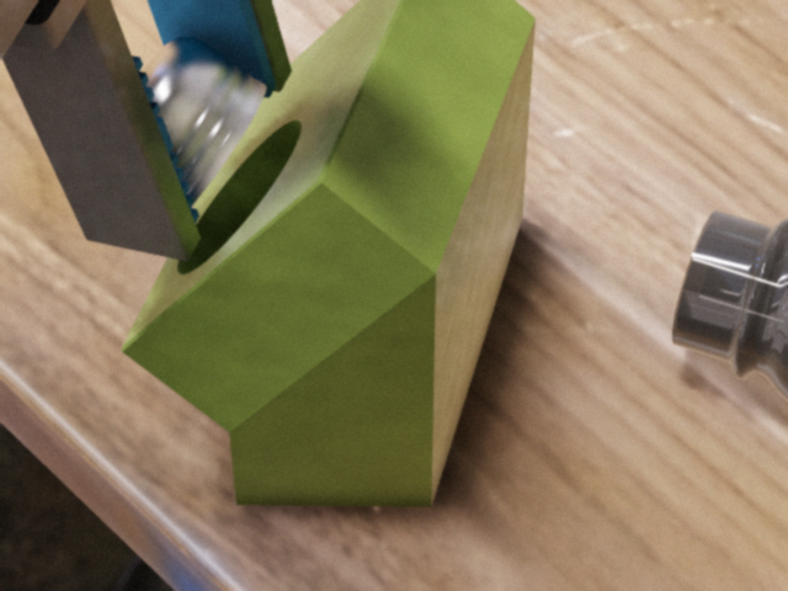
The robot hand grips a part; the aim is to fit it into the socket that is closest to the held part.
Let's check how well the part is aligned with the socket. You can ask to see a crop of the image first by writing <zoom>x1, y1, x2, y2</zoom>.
<zoom>120, 70, 410, 360</zoom>
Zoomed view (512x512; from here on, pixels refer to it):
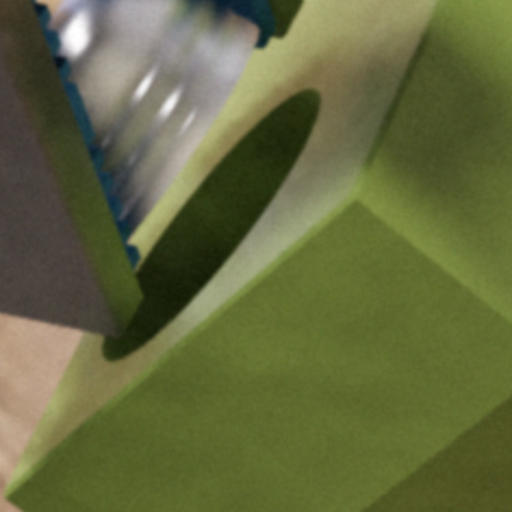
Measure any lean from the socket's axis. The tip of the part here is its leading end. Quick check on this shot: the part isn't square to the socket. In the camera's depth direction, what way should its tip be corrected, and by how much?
Away from the camera, 4°
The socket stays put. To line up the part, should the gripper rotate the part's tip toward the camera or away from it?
Rotate the tip 4° away from the camera.
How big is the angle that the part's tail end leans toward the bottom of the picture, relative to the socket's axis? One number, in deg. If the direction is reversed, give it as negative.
3
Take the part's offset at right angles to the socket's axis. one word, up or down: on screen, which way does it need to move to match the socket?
down
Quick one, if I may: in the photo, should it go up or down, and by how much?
Down, 3.5 mm
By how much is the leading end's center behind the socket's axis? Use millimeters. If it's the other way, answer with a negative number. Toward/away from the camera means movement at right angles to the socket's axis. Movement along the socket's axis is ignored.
-1.8
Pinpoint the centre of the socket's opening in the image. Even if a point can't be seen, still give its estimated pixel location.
(210, 224)
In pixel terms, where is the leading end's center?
(170, 152)
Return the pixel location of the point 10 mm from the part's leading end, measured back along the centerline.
(96, 100)
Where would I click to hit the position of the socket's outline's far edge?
(184, 203)
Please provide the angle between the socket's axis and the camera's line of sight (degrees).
78°
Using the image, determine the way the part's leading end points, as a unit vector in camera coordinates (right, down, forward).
[0.80, 0.56, 0.21]
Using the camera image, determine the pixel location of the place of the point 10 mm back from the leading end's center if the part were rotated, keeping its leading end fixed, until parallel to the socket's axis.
(100, 96)
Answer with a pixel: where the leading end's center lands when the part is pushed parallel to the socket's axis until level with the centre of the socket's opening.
(232, 201)
